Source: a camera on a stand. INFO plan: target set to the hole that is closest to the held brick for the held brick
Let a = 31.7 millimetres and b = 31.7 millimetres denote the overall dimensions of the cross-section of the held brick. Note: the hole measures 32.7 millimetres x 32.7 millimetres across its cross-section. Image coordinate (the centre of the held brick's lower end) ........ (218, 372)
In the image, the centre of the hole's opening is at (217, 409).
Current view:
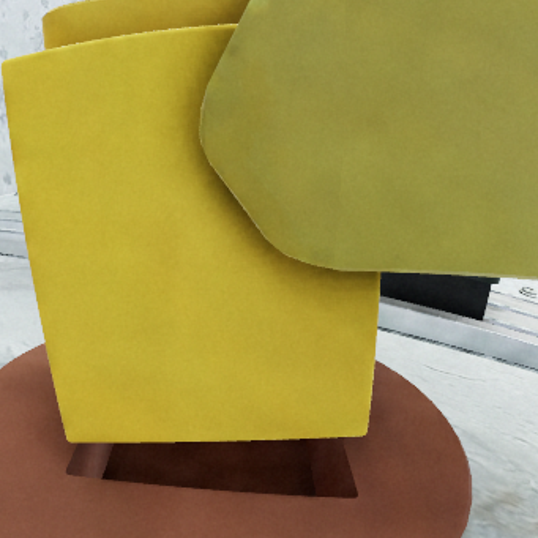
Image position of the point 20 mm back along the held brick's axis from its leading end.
(208, 216)
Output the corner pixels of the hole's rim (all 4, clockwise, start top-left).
(121, 349), (317, 364), (359, 498), (63, 474)
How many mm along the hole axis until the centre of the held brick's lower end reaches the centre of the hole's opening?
5.6 mm
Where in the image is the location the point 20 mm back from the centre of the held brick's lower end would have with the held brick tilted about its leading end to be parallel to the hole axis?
(230, 217)
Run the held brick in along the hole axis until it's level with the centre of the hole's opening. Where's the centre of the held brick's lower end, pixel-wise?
(215, 408)
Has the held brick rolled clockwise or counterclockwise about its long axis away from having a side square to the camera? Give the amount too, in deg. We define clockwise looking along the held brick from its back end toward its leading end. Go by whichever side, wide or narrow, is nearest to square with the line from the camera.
3.2 degrees clockwise
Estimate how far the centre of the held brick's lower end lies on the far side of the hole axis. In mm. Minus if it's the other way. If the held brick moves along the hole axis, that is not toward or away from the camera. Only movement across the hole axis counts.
0.2
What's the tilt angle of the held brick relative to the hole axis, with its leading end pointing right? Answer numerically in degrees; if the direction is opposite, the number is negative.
7.4
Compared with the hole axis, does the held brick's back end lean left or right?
Left
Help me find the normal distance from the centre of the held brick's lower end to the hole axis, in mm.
0.3
